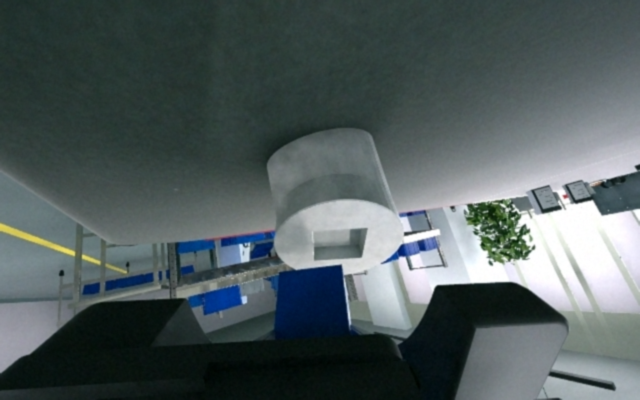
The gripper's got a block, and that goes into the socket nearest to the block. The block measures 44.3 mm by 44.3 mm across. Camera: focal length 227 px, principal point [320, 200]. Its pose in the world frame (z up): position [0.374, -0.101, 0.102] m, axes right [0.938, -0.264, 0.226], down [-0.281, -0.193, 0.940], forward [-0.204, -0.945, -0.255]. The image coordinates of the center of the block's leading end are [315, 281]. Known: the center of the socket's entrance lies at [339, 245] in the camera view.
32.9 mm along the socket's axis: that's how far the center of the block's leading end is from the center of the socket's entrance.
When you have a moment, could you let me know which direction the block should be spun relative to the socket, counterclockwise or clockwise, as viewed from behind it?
Clockwise
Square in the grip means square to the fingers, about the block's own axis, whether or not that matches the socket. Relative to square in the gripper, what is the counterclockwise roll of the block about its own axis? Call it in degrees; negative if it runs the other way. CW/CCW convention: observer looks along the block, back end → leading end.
10
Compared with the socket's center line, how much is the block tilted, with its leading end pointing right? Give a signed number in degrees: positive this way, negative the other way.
1
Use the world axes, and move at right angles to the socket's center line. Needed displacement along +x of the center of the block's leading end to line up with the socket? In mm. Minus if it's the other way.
20
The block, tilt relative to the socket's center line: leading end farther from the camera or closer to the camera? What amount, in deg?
1° closer
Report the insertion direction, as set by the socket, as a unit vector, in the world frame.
[0.00, -0.52, -0.85]
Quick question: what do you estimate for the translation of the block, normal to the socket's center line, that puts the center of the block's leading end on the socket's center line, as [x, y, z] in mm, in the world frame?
[19.7, -8.2, 5.0]
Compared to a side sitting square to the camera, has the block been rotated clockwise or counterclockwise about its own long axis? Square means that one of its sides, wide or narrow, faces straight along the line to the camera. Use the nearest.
Counterclockwise
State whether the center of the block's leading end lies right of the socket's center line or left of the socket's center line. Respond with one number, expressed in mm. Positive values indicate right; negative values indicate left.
-22
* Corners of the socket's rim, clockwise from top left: [312, 231], [367, 227], [361, 257], [314, 260]
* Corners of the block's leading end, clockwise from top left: [278, 271], [341, 264], [346, 290], [293, 296]
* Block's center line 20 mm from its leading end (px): [316, 309]
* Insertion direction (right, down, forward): [-0.05, -0.70, 0.71]
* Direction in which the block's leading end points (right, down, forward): [-0.04, -0.71, 0.70]
